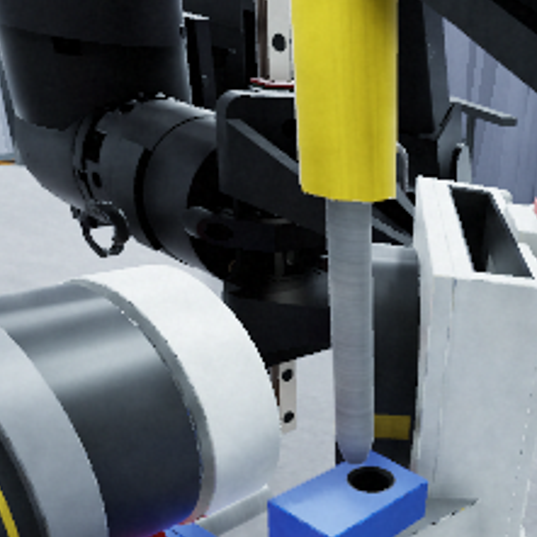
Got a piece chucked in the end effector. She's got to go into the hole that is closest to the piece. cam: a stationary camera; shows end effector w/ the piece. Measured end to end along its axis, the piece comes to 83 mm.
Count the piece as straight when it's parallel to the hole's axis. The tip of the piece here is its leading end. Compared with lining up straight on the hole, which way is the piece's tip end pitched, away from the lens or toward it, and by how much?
Toward the lens, 2°
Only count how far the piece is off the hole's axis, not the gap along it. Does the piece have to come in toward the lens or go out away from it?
in
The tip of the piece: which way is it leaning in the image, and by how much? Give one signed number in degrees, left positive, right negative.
-3°
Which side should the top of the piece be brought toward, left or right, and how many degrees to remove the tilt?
Right, 3°
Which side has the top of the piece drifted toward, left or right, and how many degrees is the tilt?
Left, 3°
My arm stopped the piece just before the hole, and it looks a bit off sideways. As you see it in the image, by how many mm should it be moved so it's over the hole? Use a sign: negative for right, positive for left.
-3 mm
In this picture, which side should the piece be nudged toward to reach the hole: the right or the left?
It should be nudged toward the right.
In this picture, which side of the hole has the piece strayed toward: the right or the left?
It has strayed toward the left.
